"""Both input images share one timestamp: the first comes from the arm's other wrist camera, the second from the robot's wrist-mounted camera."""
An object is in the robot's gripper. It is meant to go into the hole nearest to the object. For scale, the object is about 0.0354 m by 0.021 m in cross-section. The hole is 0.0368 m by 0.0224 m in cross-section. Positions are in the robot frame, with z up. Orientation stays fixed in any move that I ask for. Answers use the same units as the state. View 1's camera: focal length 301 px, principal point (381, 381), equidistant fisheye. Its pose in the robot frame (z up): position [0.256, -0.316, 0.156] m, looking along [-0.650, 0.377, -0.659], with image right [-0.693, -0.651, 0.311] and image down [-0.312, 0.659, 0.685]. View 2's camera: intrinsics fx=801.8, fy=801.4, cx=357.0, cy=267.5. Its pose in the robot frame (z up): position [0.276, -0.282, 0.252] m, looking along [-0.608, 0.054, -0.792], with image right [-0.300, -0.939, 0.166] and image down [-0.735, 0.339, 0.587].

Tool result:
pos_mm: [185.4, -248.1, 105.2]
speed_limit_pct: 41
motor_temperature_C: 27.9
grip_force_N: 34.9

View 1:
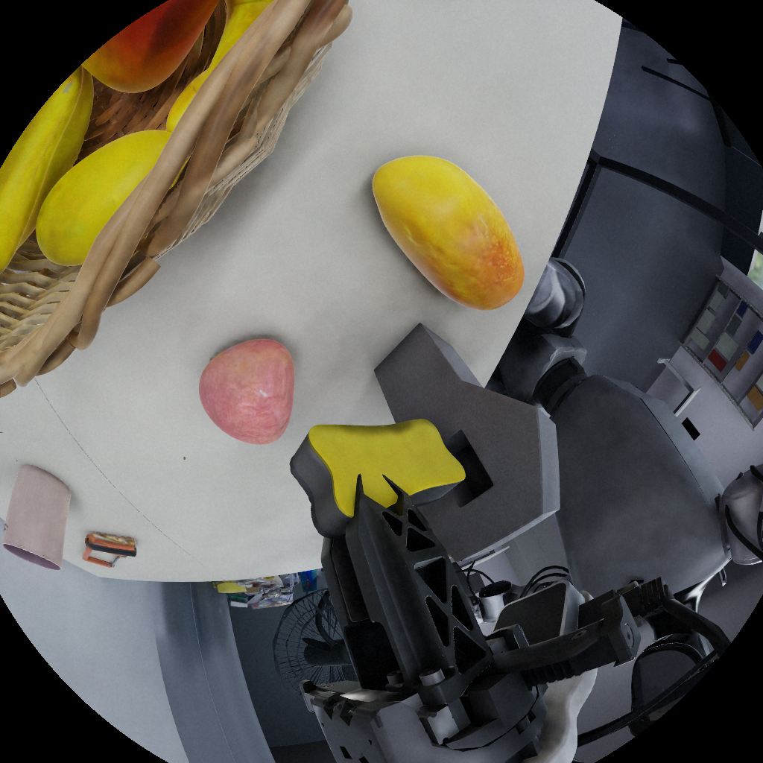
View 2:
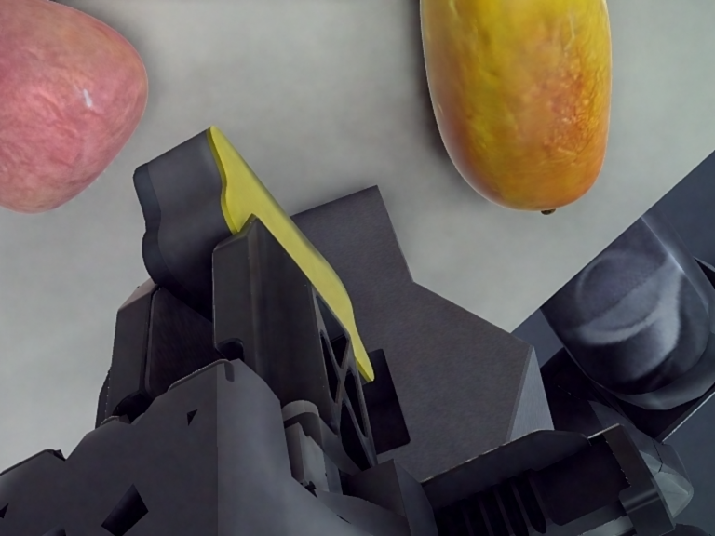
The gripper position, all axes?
[185.4, -248.1, 105.2]

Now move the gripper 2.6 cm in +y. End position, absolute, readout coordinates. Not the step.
[185.4, -222.1, 105.2]
